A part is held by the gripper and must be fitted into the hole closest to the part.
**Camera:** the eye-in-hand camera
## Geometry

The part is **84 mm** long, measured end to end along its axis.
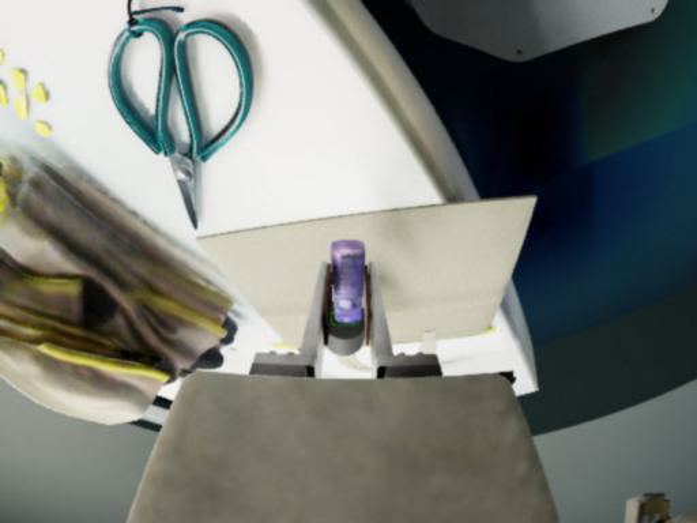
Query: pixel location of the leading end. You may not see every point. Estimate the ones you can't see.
[348, 318]
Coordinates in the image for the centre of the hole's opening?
[344, 318]
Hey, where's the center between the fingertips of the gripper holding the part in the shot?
[348, 279]
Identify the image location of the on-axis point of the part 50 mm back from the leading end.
[348, 279]
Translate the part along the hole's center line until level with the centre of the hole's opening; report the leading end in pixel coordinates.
[347, 331]
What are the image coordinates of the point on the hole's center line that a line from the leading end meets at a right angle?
[345, 304]
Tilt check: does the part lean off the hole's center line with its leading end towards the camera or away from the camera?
Towards
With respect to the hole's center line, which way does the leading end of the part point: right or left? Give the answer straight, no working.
Right
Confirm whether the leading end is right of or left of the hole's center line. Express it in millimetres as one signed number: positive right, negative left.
3.2
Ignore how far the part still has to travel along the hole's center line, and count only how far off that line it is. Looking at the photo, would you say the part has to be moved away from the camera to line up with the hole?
Yes
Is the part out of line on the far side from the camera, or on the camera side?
On the camera side, 12.5 mm.
